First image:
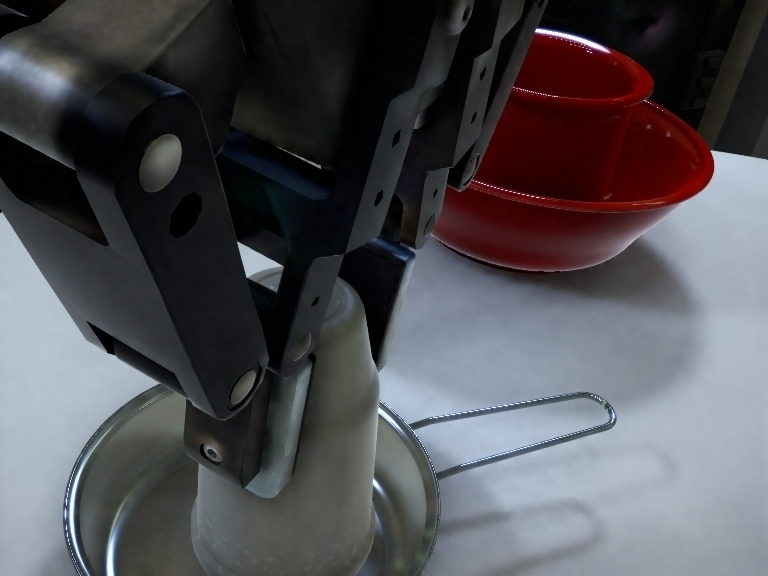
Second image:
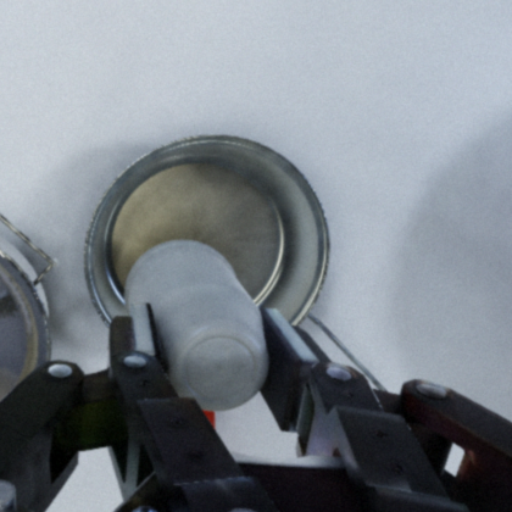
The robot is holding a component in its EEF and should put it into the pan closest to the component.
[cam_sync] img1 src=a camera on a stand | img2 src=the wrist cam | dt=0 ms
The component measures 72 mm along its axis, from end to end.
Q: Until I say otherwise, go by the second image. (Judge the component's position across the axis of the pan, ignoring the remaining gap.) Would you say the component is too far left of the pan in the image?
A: Yes
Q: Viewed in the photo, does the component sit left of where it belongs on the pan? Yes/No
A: Yes
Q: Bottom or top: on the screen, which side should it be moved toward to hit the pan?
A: top
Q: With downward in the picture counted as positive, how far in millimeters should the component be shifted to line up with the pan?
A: -13.8 mm
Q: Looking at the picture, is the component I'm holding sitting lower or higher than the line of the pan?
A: lower
